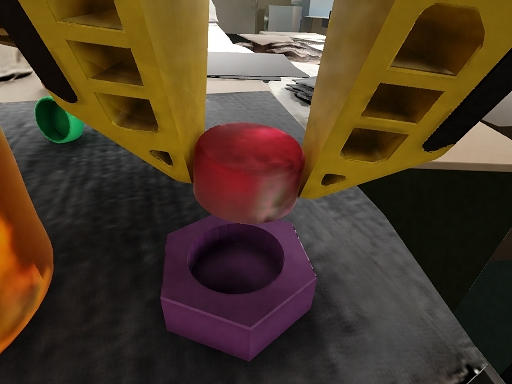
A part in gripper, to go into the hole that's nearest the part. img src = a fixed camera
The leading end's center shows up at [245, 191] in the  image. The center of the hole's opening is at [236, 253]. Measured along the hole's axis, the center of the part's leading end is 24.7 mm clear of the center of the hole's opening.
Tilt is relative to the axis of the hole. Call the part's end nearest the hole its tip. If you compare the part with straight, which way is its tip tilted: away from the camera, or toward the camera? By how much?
Away from the camera, 3.3 degrees
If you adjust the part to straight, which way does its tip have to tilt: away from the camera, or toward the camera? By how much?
Toward the camera, 3.3 degrees
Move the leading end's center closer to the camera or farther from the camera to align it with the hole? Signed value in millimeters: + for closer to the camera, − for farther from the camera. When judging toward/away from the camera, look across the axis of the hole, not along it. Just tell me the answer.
+3
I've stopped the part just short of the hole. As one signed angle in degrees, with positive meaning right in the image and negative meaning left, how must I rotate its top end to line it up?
-4.8°
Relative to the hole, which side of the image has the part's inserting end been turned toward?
Left
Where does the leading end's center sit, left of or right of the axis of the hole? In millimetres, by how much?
right, 3 mm
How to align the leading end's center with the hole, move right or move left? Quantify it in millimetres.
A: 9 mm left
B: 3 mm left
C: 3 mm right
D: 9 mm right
B
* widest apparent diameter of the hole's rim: 97 px
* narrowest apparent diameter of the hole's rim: 70 px
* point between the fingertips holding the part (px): [247, 180]
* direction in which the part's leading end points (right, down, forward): [-0.13, 0.80, 0.58]
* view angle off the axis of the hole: 45.0 degrees
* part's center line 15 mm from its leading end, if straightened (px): [246, 148]
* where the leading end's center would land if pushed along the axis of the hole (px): [244, 248]
